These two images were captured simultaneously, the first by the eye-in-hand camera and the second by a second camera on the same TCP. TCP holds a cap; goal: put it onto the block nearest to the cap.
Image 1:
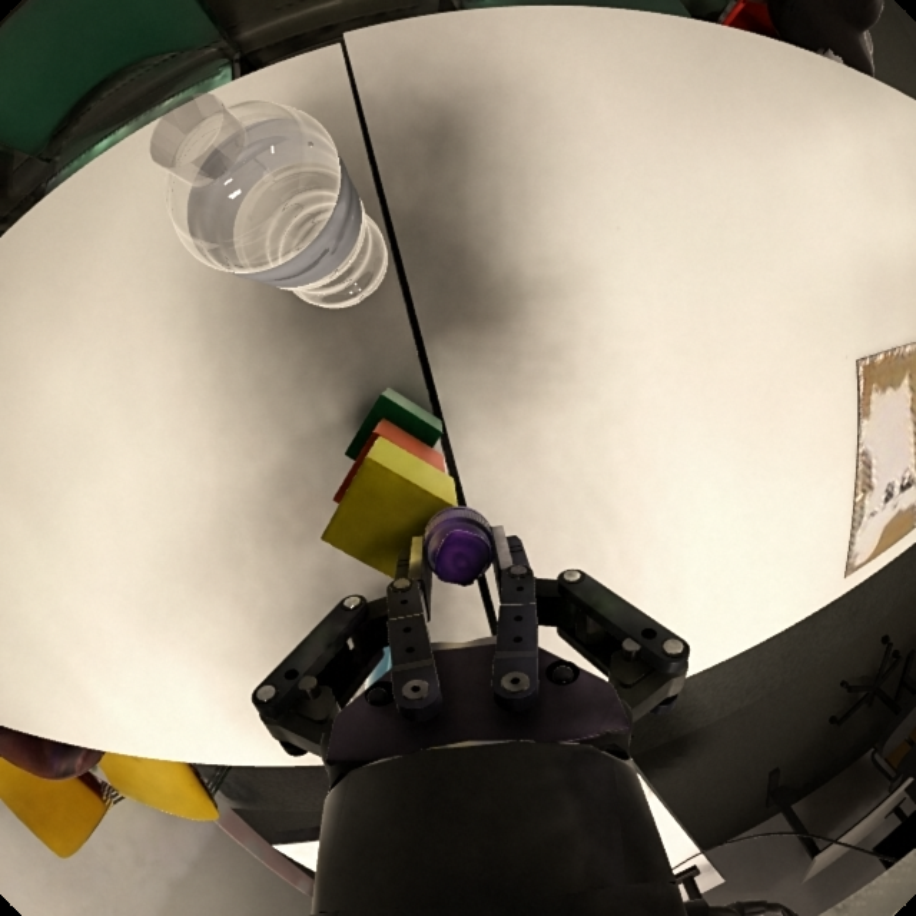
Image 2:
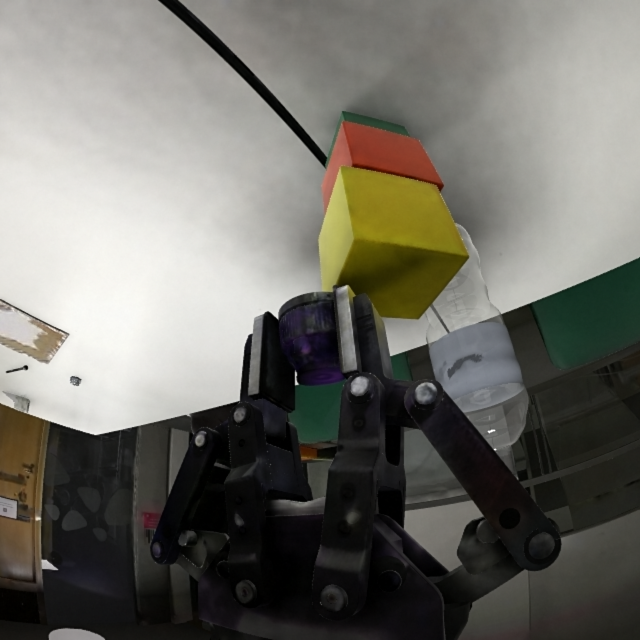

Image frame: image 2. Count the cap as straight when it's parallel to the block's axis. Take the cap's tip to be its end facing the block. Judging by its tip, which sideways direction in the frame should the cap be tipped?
Right
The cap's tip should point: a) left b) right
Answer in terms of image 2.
b
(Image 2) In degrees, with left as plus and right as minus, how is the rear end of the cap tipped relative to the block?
-2.2°
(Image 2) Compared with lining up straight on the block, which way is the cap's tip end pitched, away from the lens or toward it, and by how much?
Toward the lens, 4.2°
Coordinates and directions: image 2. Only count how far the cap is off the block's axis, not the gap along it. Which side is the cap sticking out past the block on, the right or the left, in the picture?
left
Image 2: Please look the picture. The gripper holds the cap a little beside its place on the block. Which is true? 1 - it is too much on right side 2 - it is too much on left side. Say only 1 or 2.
2
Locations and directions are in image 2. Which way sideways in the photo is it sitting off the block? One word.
left
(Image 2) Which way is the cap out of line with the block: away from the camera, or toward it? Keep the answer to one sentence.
It is out of line away from the camera.
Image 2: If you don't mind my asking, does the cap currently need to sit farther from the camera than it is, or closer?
closer
